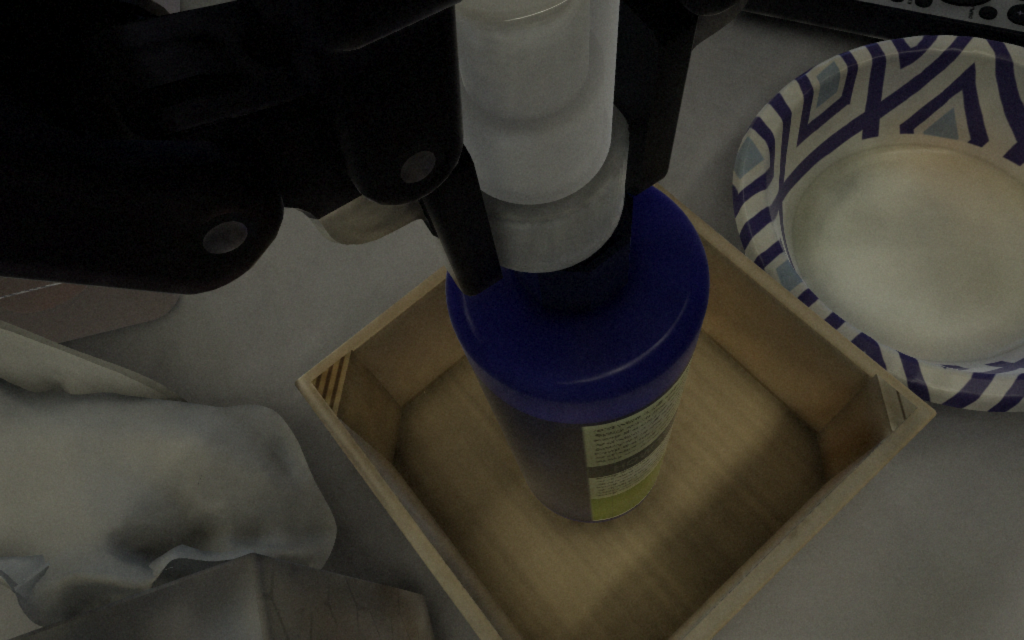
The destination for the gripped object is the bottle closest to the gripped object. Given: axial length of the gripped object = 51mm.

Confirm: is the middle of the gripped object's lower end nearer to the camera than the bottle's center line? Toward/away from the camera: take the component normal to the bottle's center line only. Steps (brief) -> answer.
Bottom at [538, 195], bottle at [569, 217]
Gap along the axis ≈ 3.5 mm
Pushed straight on, it lands at [540, 207]
Its miss has a component of 13.2 px further from the camera
Scale that way ≈ 5.03 px/mm
Offset = 13.2 / 5.03 = 2.6 mm
Final answer: No
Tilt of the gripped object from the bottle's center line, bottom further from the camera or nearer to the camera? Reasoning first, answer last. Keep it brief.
Bottom at [538, 195]
30 mm back along its center line: [525, 75]
If it were straight, that would be at [518, 58]
The difference has a component of 16.8 px nearer to the camera
At about 6.01 px/mm, that's 16.8 / 6.01 = 2.8 mm
Its upper end leans asin(2.8 / 30) = 5° that way, so its bottom points further from the camera
Final answer: Further
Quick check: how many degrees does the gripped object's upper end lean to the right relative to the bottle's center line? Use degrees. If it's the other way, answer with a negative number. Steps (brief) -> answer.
Bottom at [538, 195]
30 mm back along its center line: [525, 75]
If it were straight, that would be at [518, 58]
The difference has a component of 5.6 px to the right
At about 7.99 px/mm, that's 5.6 / 7.99 = 0.7 mm
Its upper end leans asin(0.7 / 30) = 1° that way, so its bottom points to the left
Final answer: 1
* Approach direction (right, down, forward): [0.12, 0.42, 0.90]
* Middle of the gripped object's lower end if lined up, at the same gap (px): [567, 205]
